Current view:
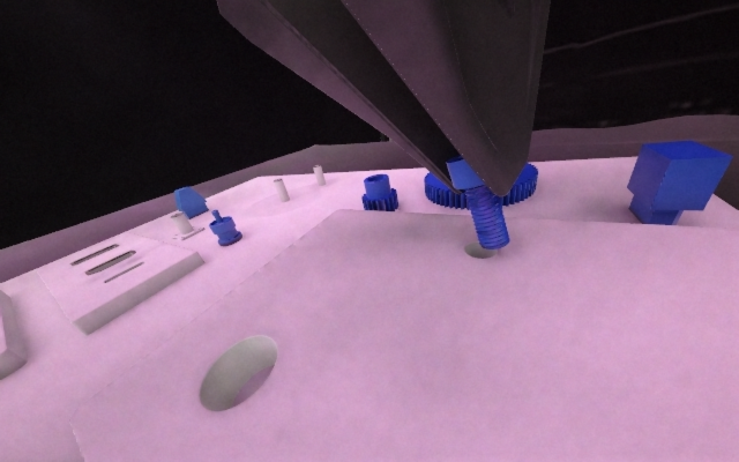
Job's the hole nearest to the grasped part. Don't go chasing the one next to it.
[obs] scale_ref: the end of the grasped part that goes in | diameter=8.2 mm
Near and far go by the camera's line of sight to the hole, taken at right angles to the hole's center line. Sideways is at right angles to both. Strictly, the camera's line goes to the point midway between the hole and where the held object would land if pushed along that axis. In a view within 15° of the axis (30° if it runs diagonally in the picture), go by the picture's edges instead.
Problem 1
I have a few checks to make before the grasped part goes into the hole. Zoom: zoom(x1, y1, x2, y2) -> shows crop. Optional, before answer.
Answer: zoom(450, 150, 580, 280)
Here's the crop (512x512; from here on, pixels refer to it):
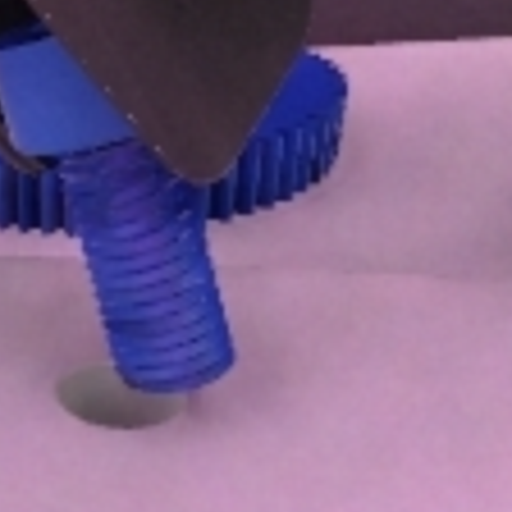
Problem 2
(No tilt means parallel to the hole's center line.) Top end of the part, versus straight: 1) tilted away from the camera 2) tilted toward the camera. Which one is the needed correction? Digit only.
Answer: 2
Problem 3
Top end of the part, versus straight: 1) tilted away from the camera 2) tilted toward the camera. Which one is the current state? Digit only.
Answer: 1
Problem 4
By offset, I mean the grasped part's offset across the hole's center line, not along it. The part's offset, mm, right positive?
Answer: 4 mm
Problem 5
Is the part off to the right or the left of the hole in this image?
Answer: The right
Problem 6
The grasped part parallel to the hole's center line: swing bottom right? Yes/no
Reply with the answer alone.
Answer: no
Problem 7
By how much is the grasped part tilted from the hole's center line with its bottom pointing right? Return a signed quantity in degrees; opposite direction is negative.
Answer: 15.6
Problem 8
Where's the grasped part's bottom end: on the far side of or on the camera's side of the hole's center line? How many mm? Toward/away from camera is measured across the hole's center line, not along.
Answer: 0 mm
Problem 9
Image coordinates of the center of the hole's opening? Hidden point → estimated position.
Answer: (119,391)
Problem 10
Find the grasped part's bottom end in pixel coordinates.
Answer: (175,366)
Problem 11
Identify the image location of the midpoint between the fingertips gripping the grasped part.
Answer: (149,111)
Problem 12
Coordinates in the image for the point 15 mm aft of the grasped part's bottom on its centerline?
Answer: (124,186)
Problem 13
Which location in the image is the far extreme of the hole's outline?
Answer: (122,360)
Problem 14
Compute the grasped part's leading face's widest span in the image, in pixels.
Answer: 120
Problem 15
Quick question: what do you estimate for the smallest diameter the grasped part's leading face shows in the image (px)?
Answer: 51
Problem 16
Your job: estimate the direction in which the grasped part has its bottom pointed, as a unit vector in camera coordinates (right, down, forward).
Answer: [0.40, 0.88, 0.28]
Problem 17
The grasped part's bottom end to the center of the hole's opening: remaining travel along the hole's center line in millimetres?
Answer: 3 mm
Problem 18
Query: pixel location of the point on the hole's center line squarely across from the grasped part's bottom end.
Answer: (120,361)
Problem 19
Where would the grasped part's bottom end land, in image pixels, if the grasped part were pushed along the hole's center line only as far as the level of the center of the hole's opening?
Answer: (173,396)
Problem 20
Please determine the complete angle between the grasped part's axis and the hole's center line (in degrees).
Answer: 16.3
